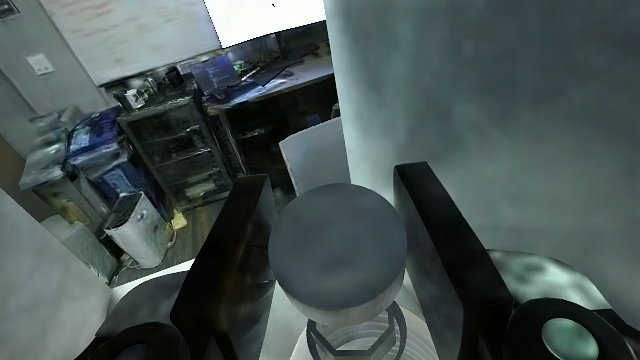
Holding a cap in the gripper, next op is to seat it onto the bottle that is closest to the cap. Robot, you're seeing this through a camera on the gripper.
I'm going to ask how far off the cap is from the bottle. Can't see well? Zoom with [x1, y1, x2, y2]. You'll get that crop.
[210, 100, 470, 360]
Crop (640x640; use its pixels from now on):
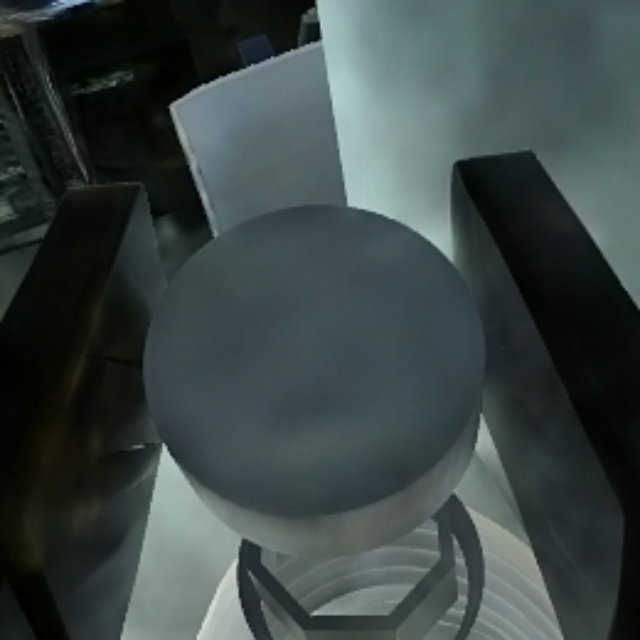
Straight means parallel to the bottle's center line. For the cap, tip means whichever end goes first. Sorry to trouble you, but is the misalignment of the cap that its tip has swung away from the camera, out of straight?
Yes
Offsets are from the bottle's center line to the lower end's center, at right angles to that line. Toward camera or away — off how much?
2 mm away from the camera.
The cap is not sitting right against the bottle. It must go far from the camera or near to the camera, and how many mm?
Near to the camera, by 2 mm.
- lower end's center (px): (322,396)
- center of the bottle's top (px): (348,524)
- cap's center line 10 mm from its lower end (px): (310,345)
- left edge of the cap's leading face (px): (173,432)
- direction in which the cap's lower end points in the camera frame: [0.15, 0.60, 0.78]
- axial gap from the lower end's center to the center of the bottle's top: 20 mm
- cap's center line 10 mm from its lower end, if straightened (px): (305,324)
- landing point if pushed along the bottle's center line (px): (348,506)
